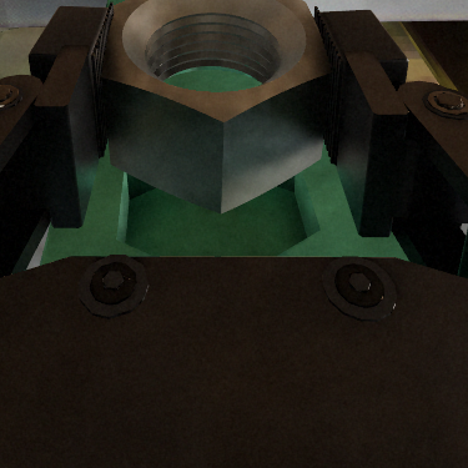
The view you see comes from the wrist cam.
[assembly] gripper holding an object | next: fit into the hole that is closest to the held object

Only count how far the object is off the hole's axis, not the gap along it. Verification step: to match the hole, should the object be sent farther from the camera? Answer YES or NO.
YES

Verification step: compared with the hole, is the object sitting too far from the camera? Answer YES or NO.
NO

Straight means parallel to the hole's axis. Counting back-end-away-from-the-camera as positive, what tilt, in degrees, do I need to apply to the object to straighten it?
7 degrees

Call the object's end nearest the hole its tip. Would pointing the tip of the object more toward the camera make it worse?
No

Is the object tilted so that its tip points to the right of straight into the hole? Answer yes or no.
no

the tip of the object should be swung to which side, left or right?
right
